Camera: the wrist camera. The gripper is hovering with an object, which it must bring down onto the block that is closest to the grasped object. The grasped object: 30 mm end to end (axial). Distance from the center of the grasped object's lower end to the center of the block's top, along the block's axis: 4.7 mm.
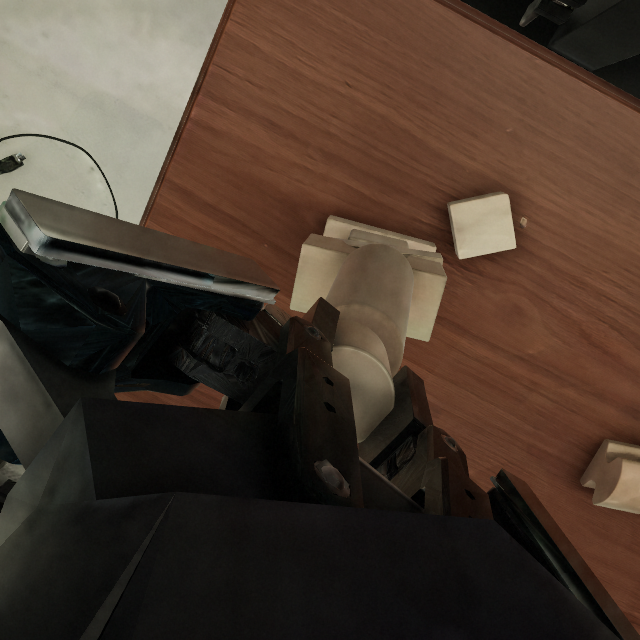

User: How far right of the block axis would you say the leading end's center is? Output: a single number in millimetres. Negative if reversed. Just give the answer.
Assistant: -3.2
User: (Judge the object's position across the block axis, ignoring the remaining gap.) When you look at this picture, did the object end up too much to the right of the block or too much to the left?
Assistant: left
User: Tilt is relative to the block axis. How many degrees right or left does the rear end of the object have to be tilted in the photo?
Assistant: 3° left.
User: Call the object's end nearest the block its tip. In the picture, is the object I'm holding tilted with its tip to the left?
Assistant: Yes
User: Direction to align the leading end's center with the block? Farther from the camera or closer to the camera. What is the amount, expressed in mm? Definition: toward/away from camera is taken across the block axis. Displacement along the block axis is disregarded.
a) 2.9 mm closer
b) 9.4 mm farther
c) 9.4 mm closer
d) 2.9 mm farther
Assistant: a
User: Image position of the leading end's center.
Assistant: (342, 362)
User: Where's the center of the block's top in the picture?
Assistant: (354, 351)
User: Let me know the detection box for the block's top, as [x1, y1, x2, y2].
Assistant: [306, 304, 402, 395]
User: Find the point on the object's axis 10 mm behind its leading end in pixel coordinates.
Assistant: (342, 373)
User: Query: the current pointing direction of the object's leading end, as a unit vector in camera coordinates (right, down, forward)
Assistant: [0.05, -0.23, 0.97]
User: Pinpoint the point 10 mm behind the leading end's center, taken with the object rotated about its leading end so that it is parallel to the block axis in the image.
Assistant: (339, 375)
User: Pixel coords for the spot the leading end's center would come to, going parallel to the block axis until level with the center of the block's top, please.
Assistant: (343, 357)
